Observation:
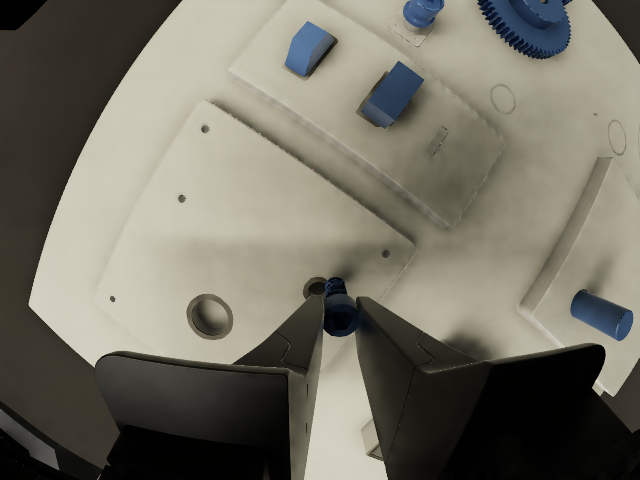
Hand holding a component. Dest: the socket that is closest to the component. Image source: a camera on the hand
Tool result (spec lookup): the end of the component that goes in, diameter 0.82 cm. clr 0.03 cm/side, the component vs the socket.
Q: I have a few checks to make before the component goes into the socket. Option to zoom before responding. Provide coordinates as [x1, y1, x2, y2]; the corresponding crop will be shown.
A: [280, 240, 380, 340]
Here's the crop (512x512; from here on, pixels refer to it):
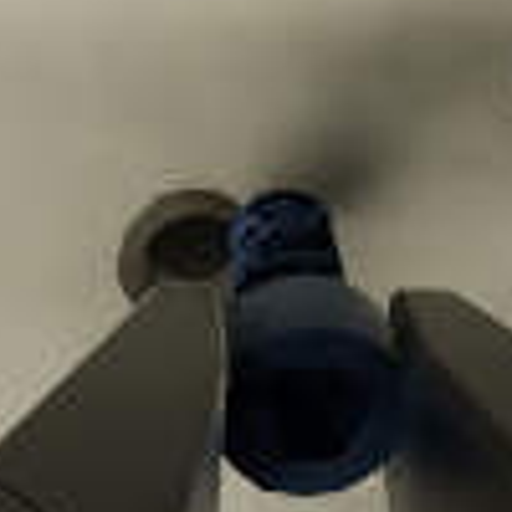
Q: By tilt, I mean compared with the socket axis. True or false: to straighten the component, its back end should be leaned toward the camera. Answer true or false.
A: true
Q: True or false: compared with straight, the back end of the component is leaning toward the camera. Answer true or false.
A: false
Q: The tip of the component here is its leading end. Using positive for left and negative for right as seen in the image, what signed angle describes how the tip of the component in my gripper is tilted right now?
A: -2°
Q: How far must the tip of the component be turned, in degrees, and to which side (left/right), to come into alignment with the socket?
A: 2 degrees, left
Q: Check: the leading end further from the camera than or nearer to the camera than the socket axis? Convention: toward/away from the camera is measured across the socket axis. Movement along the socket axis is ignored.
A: nearer
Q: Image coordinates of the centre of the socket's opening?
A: (196, 266)
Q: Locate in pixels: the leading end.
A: (280, 232)
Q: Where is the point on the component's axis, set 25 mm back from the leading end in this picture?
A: (307, 390)
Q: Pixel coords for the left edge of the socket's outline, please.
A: (142, 276)
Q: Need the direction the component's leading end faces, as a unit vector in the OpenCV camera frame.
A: [-0.03, -0.28, 0.96]
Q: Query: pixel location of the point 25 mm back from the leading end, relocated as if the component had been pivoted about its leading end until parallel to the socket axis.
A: (313, 344)
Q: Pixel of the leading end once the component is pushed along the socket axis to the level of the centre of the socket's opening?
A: (278, 224)
